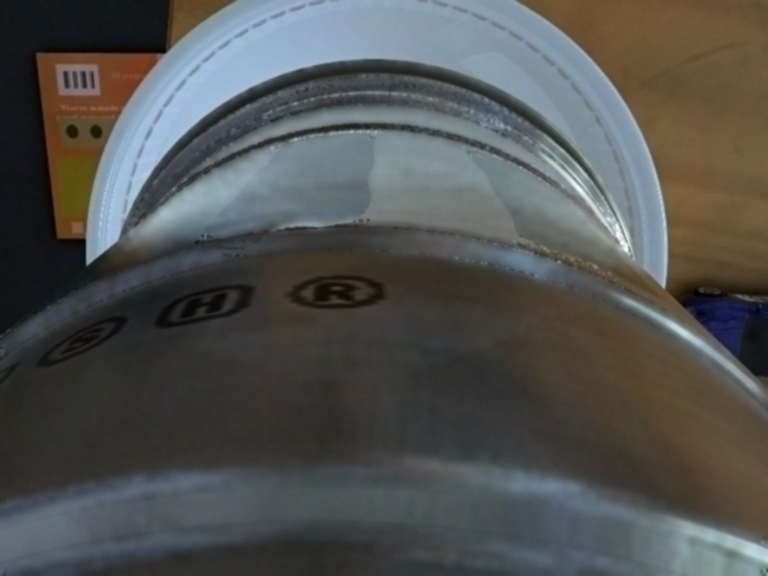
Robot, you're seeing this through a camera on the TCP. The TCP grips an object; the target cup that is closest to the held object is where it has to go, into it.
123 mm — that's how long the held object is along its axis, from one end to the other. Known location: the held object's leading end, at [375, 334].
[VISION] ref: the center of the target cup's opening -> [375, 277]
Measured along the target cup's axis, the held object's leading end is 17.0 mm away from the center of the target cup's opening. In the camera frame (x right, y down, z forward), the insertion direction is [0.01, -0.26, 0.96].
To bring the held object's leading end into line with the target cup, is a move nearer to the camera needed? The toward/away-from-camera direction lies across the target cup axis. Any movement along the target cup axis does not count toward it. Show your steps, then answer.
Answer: Leading end at [375, 334], target cup at [375, 277]
Gap along the axis ≈ 17.0 mm
Pushed straight in, it lands at [376, 307]
Its miss has a component of 29.8 px further from the camera
Scale that way ≈ 4.79 px/mm
Offset = 29.8 / 4.79 = 6.2 mm
Answer: yes

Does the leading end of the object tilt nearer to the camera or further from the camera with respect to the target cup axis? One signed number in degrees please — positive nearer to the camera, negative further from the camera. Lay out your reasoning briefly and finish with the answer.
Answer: If it were straight, the object would be seen about 19° from end-on
It's seen about 19° from end-on
Its back end leans 19 - 19 = 0°
Answer: 0

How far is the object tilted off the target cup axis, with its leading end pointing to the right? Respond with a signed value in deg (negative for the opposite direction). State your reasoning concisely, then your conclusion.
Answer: Leading end at [375, 334]
50 mm back along its center line: [368, 471]
If it were straight, that would be at [366, 469]
The difference has a component of 1.5 px to the right
At about 8.4 px/mm, that's 1.5 / 8.4 = 0.2 mm
Its back end leans asin(0.2 / 50) = 0° that way
Answer: 0

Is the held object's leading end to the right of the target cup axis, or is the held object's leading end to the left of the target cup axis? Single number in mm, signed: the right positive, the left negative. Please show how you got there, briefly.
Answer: Leading end at [375, 334], target cup at [375, 277]
Gap along the axis ≈ 17.0 mm
Pushed straight in, it lands at [376, 307]
Its miss has a component of 2.8 px to the right
Scale that way ≈ 4.98 px/mm
Offset = 2.8 / 4.98 = 0.6 mm
Answer: 0.6
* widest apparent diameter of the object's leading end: 531 px
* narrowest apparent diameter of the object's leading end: 501 px
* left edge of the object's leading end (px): [110, 317]
